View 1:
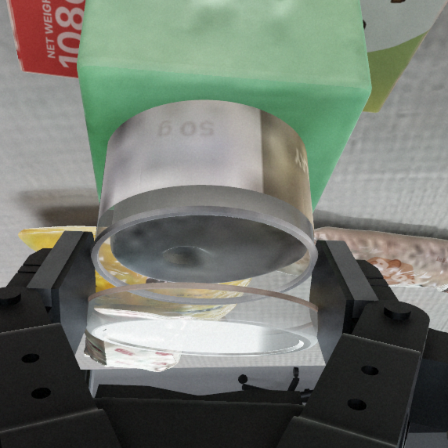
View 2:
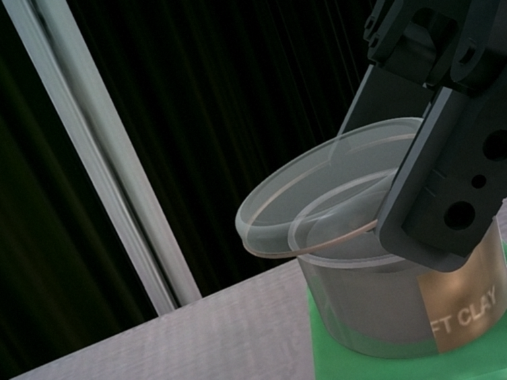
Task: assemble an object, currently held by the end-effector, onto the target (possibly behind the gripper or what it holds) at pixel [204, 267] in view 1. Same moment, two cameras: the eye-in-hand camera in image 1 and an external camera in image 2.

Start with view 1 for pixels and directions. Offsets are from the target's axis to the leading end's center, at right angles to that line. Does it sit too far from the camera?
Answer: Yes.

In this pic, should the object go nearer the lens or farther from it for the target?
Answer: Nearer

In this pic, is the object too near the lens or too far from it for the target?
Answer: Too far

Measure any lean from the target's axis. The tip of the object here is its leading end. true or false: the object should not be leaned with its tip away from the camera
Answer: false

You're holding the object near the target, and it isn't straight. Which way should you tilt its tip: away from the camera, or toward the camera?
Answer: away

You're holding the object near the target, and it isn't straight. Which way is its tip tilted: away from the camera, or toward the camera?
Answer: toward

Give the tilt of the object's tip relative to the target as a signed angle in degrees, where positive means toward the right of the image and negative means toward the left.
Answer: +2°

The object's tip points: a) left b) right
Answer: b

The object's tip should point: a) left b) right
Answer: a
